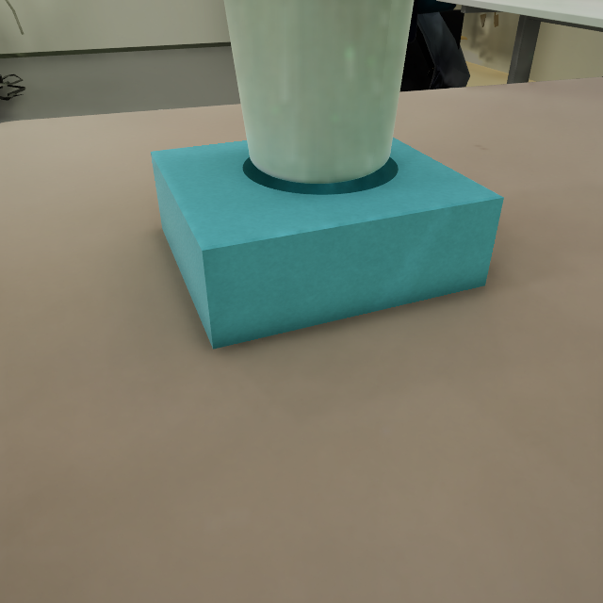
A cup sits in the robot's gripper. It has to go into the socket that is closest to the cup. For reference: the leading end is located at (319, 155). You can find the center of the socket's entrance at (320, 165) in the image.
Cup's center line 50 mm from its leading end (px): (318, 38)
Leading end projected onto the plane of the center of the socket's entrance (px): (319, 164)
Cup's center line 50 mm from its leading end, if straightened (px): (321, 36)
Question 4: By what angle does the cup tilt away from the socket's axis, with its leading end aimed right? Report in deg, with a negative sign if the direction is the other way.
1.3
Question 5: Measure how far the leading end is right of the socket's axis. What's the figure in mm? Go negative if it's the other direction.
-0.3
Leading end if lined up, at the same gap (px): (320, 155)
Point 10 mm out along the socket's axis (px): (320, 144)
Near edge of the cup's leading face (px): (319, 185)
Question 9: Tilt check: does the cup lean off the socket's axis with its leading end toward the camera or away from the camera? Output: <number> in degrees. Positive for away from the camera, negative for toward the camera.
4.8
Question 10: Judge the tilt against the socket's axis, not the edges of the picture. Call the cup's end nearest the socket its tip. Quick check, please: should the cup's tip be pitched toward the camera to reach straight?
Yes
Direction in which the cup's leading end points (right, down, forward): [0.03, 0.79, 0.61]
